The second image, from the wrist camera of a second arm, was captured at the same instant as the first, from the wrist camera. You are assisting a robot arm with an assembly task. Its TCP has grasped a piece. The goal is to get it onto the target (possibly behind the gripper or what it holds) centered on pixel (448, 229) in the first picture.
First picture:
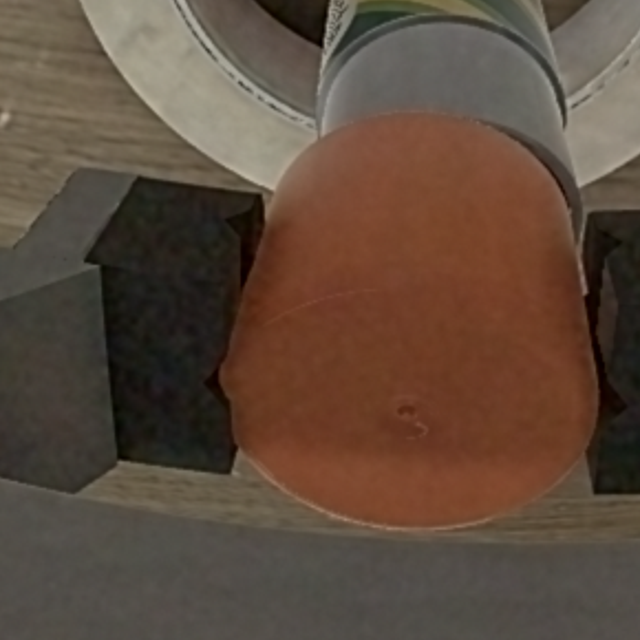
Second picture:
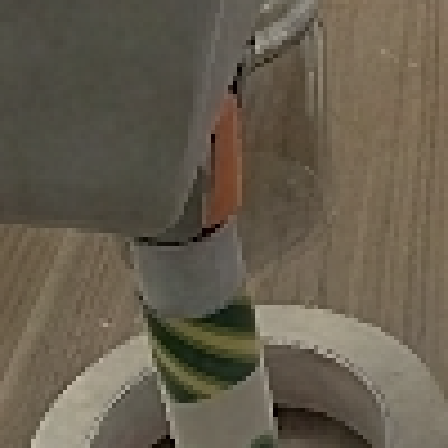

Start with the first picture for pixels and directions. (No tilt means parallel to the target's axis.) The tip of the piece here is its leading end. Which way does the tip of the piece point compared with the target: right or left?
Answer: Right

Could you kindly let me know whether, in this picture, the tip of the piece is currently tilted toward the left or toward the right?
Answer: The tip is tilted toward the right.

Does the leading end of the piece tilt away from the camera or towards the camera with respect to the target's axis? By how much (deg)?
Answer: 6° away

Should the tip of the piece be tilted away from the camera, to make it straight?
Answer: No

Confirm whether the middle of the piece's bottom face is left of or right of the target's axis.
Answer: Left

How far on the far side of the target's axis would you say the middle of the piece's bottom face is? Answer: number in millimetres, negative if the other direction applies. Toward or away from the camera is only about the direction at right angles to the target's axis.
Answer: -0.8
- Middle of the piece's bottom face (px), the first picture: (419, 240)
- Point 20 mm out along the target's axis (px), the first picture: (458, 382)
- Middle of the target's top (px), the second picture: (179, 216)
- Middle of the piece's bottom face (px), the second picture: (182, 200)
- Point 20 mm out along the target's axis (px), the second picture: (164, 141)
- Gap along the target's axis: 2.5 mm
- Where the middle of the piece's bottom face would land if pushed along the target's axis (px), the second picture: (183, 209)
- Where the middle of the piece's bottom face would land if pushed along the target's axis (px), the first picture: (418, 223)

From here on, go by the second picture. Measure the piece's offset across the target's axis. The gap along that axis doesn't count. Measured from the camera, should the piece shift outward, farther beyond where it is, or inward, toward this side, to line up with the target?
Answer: Inward

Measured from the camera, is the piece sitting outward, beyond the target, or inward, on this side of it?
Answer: Outward
